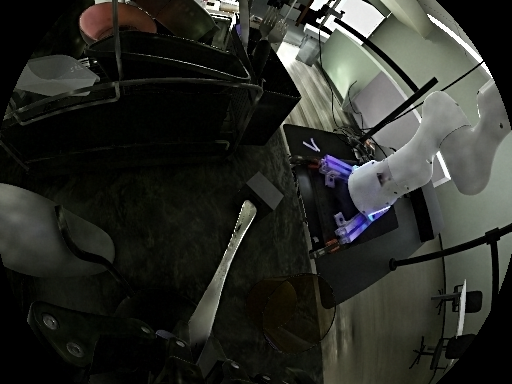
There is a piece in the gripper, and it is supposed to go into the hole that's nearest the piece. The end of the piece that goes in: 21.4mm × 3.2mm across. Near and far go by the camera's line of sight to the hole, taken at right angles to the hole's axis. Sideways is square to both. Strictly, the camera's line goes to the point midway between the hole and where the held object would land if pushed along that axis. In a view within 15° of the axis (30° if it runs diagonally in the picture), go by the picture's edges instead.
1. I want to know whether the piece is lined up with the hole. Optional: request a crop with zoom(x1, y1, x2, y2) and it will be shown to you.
zoom(190, 190, 290, 290)
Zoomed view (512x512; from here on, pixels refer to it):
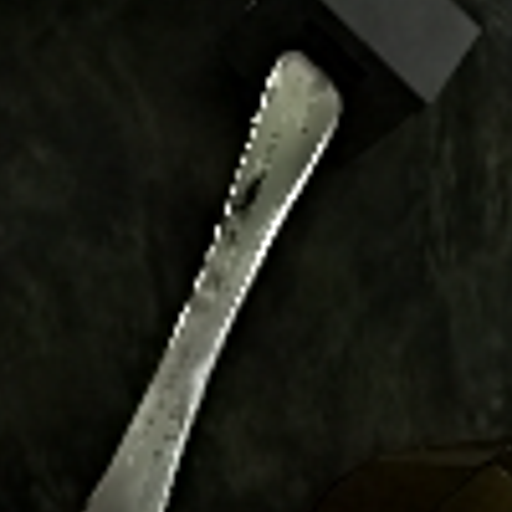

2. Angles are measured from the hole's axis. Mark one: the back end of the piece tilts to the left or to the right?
right

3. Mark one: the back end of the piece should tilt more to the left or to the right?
left

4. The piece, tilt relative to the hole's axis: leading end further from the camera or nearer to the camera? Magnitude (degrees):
further, 11.9°

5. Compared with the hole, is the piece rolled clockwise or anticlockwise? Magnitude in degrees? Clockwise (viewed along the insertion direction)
clockwise, 6.9°

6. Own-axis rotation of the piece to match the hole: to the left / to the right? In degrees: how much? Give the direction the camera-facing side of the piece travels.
left, 6.9°

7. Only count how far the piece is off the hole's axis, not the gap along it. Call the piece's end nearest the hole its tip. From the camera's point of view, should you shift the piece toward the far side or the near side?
The far side

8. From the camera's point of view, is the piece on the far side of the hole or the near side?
The near side

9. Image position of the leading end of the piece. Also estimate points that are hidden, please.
(315, 69)

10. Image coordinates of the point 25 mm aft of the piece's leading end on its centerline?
(290, 128)

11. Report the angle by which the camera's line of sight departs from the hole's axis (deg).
45.9°

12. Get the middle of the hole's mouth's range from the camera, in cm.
24.9 cm

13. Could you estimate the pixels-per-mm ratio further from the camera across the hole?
2.6

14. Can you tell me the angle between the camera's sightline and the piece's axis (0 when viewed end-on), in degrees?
37.0°

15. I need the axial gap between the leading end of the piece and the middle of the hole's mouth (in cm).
1.3 cm

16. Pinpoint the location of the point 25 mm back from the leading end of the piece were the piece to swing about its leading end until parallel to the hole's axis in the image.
(264, 127)

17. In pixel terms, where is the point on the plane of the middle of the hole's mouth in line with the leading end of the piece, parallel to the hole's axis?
(339, 43)
